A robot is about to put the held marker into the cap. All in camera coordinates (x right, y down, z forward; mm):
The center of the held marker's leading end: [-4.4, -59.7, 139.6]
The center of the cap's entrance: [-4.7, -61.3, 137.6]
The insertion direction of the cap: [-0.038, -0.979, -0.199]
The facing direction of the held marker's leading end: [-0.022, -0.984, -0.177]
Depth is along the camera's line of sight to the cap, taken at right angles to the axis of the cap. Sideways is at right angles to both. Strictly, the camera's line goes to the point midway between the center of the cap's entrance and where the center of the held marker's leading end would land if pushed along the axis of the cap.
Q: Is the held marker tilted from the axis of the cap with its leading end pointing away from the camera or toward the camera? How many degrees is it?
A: away, 1°

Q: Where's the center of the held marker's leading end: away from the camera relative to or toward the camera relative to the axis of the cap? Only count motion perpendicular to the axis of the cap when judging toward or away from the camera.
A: away

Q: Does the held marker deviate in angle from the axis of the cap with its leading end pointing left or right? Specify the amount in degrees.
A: right, 1°
